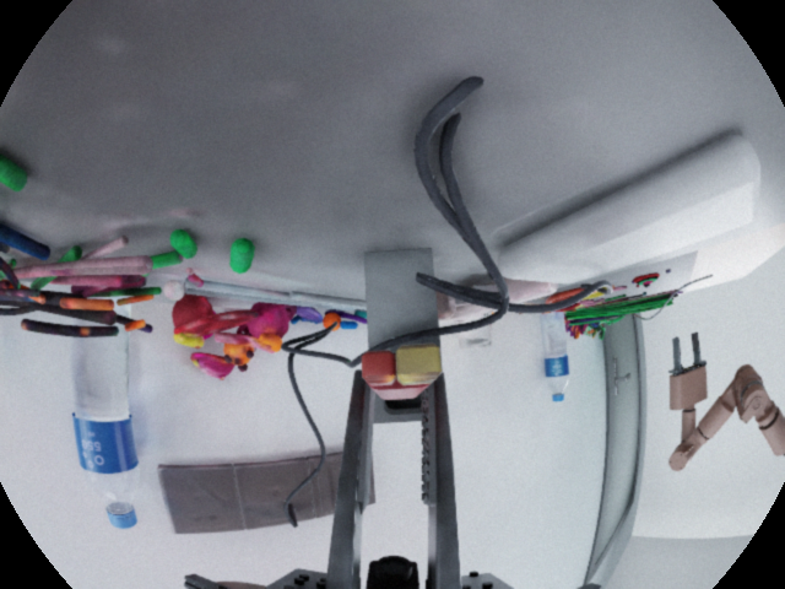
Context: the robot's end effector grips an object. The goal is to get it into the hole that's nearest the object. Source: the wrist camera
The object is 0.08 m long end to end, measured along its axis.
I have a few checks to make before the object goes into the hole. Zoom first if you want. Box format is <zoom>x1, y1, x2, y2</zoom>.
<zoom>320, 320, 450, 450</zoom>
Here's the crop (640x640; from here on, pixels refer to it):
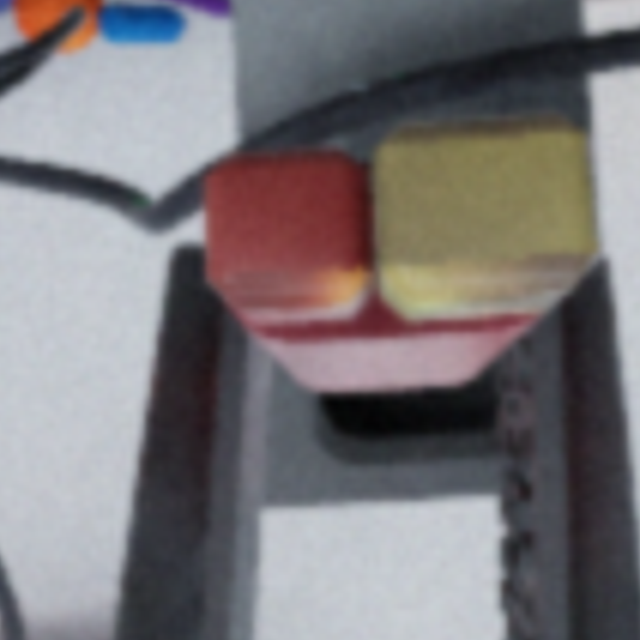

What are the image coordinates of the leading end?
[387, 338]

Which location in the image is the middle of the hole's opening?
[423, 399]

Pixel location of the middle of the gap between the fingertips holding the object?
[387, 317]

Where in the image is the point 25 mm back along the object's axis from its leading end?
[389, 314]

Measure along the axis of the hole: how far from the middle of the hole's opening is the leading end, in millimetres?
Can't tell exactly from nearly end-on: probably 0 to 12 mm. A look from the side would settle it.

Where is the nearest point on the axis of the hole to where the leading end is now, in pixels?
[423, 403]

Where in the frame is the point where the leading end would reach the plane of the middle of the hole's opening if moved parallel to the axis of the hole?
[388, 335]

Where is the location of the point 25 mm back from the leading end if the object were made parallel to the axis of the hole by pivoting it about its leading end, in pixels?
[385, 369]

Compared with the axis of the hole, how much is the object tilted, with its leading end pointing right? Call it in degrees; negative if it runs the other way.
-1

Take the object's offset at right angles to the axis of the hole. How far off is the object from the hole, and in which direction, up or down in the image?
6.9 mm up

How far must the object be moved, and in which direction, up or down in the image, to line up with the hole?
6.9 mm down

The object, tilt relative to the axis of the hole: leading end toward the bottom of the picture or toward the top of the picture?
down

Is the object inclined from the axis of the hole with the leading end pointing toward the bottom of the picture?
yes

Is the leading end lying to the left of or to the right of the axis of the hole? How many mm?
3.6 mm left

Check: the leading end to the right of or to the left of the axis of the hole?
left
